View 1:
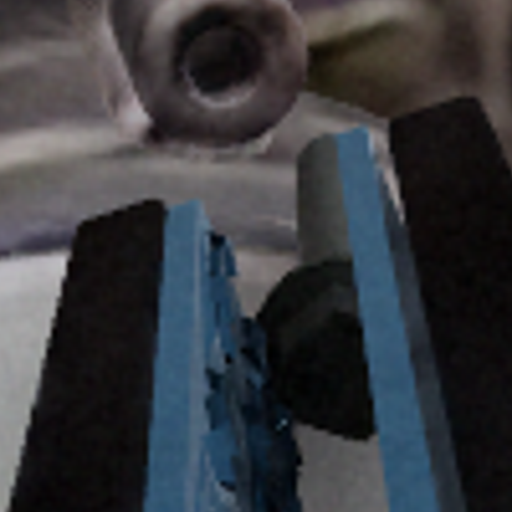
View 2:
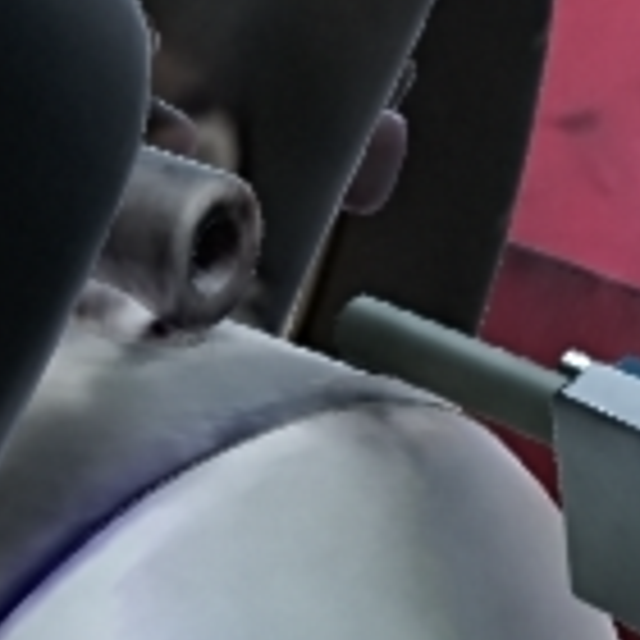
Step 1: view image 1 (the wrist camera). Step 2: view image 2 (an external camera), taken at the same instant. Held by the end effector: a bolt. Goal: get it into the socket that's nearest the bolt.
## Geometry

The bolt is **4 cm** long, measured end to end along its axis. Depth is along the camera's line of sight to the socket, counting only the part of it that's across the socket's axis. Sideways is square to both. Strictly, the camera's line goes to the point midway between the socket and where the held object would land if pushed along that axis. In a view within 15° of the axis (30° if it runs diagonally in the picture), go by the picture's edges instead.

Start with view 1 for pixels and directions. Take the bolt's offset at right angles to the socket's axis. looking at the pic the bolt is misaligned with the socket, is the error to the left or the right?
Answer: to the right
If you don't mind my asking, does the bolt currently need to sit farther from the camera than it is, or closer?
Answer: closer
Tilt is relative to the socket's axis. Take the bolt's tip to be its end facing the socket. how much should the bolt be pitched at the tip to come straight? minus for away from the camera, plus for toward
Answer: +8°
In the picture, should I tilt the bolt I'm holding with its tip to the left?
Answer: Yes
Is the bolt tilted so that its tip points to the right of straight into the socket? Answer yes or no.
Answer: yes
